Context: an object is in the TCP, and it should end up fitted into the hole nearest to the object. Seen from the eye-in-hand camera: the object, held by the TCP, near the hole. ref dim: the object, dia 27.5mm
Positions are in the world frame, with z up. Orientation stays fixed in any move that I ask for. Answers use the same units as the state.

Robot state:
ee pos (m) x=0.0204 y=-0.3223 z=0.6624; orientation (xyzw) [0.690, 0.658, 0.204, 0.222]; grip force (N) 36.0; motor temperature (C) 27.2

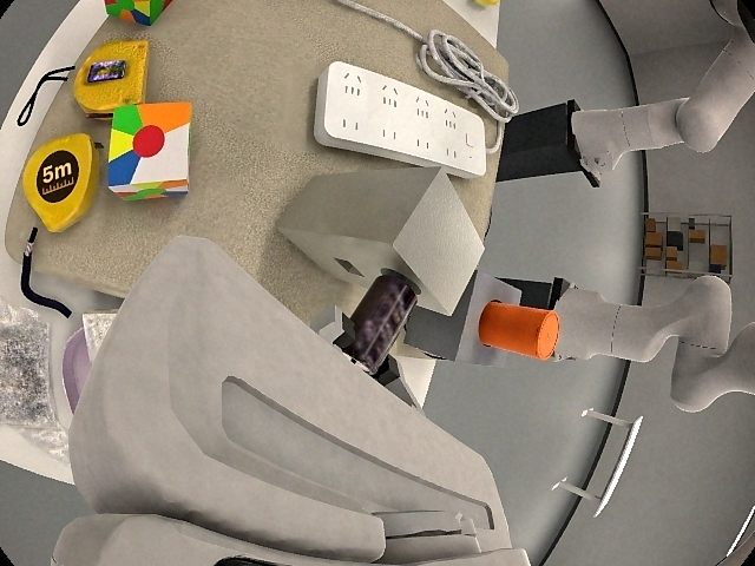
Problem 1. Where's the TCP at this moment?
x=0.0204 y=-0.3223 z=0.6624

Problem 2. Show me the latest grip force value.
36.0 N
